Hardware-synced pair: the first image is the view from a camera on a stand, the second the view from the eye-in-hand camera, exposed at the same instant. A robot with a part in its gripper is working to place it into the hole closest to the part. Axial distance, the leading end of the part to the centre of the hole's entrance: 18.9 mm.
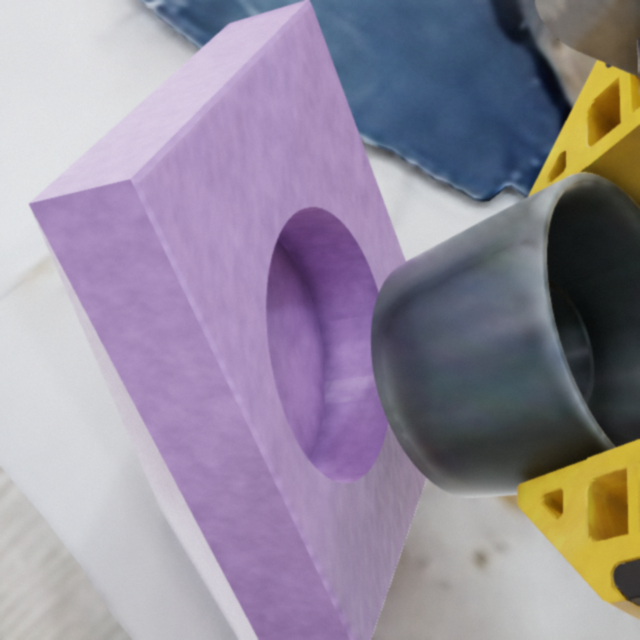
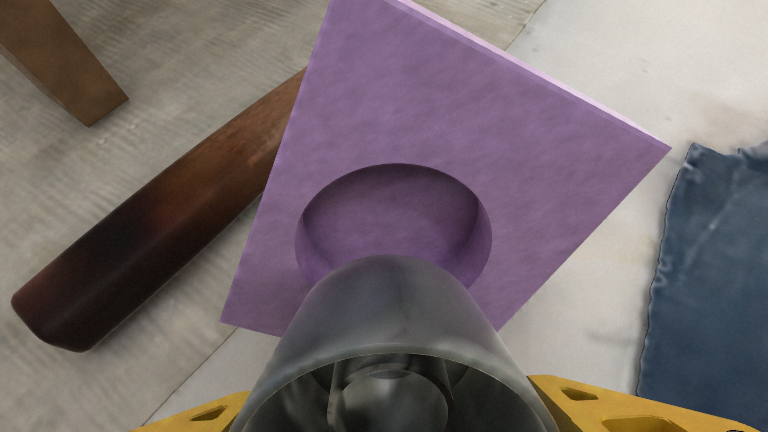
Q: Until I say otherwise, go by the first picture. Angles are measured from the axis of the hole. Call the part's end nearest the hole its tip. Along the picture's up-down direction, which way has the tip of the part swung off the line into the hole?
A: Downward
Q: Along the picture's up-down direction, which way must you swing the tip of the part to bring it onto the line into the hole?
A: Upward
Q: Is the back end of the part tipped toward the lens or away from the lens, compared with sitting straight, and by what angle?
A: Toward the lens, 15°
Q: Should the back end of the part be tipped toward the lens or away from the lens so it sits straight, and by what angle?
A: Away from the lens, 15°
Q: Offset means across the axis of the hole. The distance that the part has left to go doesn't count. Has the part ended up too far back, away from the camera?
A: Yes
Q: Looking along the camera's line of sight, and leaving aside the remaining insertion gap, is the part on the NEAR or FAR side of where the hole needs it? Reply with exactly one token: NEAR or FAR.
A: FAR
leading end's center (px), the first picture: x=445, y=377
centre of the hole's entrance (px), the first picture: x=335, y=343
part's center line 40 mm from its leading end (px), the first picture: x=614, y=328
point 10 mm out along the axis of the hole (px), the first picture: x=379, y=337
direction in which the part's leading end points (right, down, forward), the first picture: [-0.72, 0.26, 0.64]
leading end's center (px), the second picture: x=388, y=337
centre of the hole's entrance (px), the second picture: x=393, y=251
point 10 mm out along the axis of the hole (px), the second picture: x=395, y=274
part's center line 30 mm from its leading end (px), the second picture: x=391, y=425
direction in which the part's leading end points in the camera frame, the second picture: [-0.01, -0.31, 0.95]
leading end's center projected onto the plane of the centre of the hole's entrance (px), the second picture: x=385, y=288
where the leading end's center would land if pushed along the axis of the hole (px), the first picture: x=364, y=387
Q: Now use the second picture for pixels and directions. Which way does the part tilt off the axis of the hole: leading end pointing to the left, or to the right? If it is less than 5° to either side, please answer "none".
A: none
